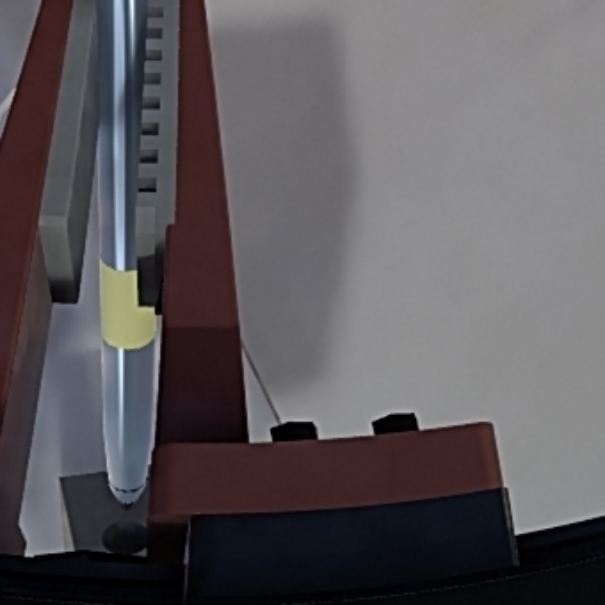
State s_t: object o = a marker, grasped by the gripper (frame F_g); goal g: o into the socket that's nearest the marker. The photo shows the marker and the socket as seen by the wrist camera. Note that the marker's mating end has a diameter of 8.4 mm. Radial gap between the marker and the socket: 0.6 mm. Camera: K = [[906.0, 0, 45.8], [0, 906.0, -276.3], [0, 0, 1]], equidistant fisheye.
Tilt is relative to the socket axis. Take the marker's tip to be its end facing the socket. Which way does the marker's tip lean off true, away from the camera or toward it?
Away

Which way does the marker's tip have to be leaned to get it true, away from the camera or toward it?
Toward
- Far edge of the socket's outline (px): (125, 521)
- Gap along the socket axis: 11.0 mm
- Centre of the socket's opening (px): (125, 537)
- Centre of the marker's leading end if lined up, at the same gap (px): (125, 506)
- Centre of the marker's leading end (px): (127, 506)
